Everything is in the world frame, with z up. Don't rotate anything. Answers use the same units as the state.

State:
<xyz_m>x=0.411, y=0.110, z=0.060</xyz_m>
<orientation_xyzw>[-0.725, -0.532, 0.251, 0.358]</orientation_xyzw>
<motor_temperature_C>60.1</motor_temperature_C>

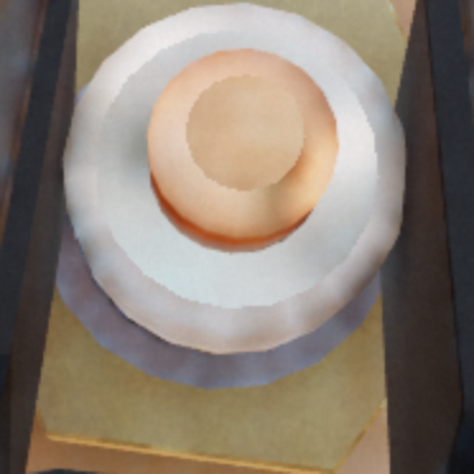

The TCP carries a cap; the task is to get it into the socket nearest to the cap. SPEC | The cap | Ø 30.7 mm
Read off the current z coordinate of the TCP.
0.060

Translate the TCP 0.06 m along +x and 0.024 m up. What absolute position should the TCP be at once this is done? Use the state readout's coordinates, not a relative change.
x=0.471, y=0.110, z=0.084
